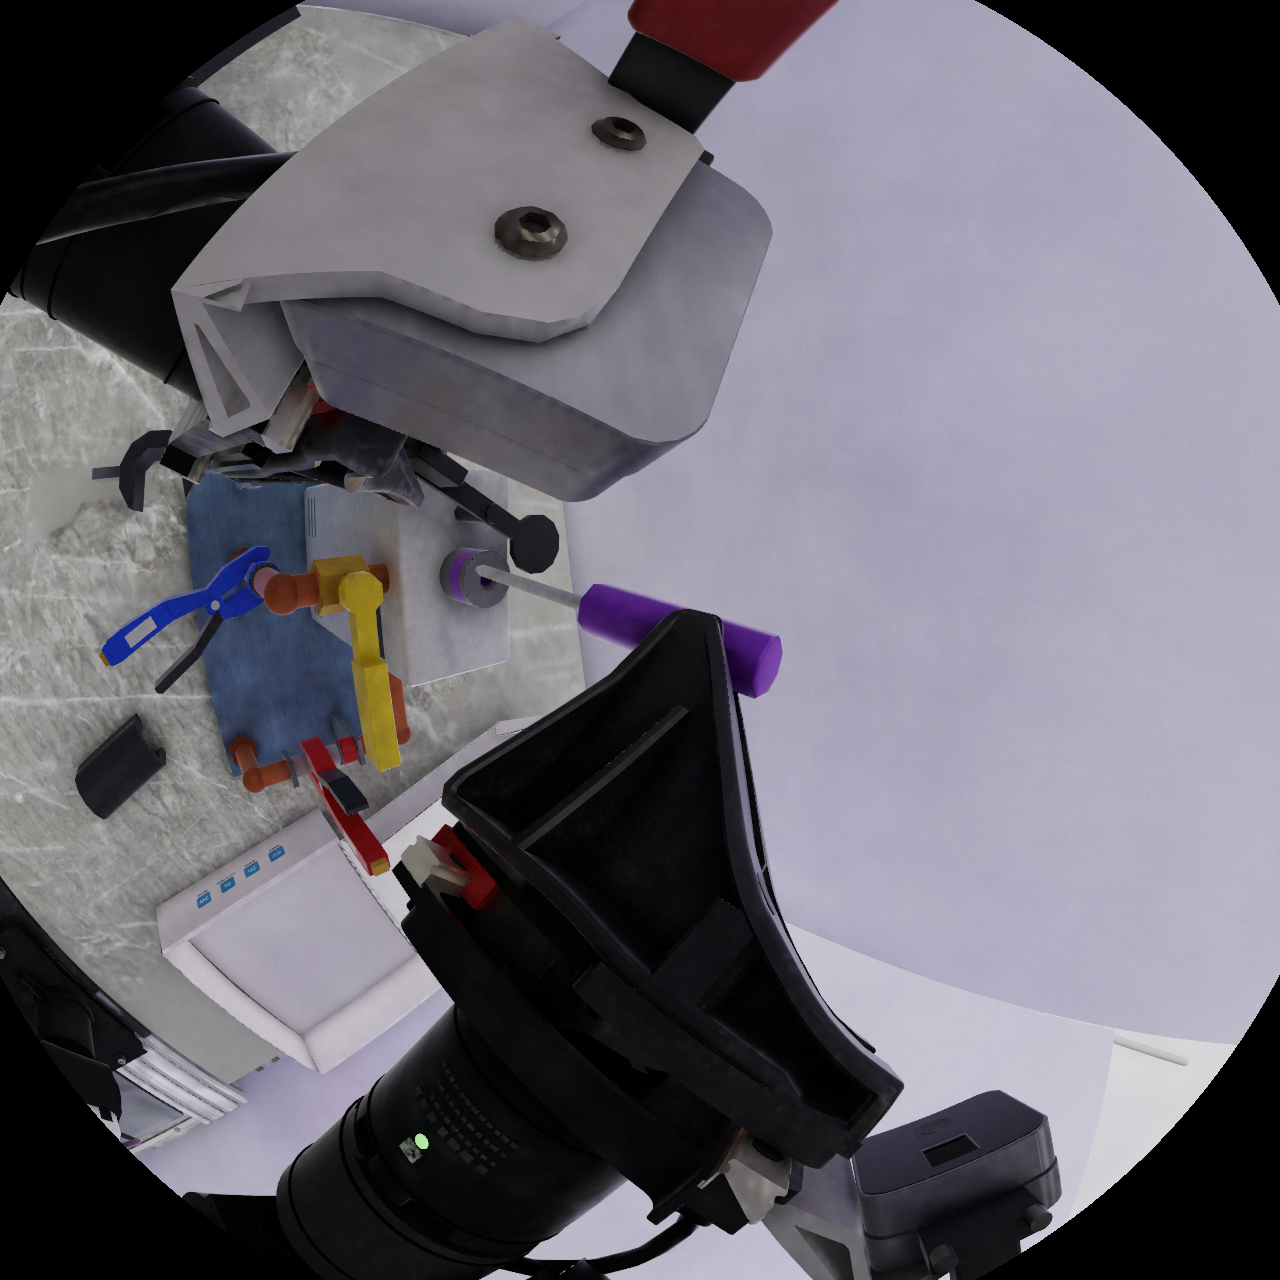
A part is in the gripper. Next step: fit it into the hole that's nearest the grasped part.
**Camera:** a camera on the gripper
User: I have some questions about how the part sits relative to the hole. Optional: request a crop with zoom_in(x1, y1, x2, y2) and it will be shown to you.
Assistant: zoom_in(360, 530, 530, 700)
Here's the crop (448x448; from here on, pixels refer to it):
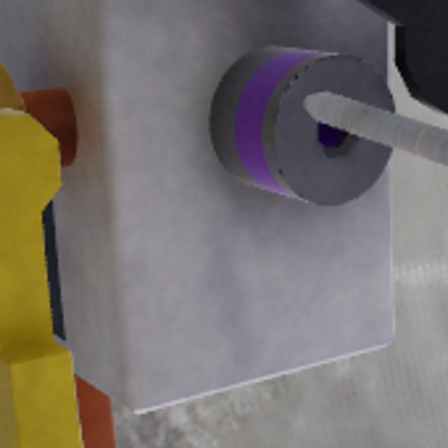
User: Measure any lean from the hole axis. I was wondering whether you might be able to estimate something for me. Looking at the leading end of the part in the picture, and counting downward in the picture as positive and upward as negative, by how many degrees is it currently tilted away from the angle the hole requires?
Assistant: -4.4°
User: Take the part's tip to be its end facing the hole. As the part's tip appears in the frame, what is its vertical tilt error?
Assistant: Tip tilted up
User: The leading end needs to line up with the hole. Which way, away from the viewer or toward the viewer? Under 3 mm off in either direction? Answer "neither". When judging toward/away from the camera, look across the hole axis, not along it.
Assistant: away
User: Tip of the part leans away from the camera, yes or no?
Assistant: No
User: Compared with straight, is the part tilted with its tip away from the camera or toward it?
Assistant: It's tilted with its tip toward the camera.
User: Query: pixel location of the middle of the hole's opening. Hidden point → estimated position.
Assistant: (337, 131)
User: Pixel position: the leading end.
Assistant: (310, 102)
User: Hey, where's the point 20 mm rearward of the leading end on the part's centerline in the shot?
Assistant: (381, 126)
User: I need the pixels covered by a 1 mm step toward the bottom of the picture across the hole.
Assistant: 5.5
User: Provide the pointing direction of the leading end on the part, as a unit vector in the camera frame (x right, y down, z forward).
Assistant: [-0.78, -0.28, 0.56]
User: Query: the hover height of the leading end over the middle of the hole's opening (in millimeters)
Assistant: 18
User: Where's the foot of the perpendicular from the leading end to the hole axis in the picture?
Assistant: (396, 143)
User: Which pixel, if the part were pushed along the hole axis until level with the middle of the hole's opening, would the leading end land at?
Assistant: (254, 92)
